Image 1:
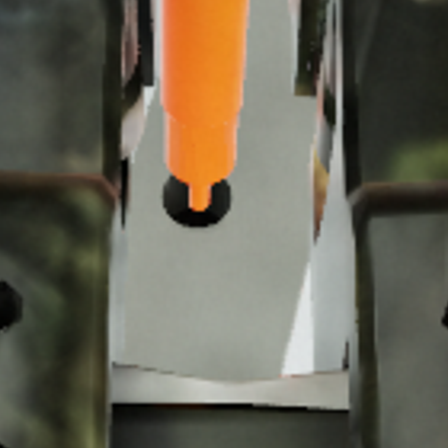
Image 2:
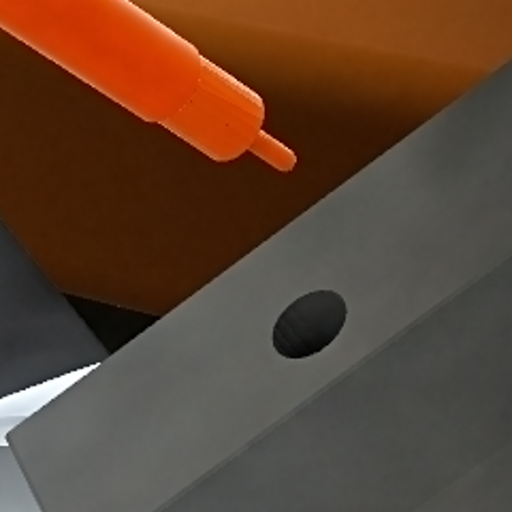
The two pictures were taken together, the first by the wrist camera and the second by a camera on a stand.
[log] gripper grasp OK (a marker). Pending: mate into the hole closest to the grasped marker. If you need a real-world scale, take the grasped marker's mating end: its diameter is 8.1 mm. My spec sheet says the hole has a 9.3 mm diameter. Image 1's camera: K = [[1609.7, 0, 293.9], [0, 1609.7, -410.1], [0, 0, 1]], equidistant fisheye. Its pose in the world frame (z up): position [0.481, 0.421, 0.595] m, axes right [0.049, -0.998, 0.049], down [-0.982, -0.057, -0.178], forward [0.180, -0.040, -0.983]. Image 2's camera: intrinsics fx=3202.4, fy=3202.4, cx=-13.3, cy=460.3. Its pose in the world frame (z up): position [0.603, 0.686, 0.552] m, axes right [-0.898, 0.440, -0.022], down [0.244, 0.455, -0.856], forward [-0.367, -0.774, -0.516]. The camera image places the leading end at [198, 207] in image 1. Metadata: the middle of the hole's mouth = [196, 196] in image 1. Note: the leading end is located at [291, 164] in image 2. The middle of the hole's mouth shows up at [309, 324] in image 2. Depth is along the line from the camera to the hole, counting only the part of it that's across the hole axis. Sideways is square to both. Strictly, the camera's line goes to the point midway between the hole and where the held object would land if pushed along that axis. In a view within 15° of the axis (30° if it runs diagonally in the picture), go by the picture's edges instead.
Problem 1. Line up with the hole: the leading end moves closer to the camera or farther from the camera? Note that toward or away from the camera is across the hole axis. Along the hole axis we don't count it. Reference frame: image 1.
farther
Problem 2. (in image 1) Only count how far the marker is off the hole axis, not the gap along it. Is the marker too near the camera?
Yes
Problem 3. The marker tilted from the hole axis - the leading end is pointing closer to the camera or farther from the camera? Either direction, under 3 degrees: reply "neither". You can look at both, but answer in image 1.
closer
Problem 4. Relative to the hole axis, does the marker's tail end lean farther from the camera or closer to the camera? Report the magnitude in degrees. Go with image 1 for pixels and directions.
14 degrees farther
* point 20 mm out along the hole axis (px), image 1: [199, 131]
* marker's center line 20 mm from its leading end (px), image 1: [202, 99]
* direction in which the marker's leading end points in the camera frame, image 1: [-0.06, 0.86, 0.50]
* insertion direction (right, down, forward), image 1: [-0.07, 0.71, 0.70]
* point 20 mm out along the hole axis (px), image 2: [220, 214]
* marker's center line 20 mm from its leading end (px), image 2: [169, 82]
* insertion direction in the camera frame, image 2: [0.54, 0.56, 0.63]
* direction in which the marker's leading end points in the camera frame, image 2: [0.69, 0.37, 0.62]
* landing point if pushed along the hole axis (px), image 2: [368, 264]
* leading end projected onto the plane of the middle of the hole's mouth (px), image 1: [196, 261]
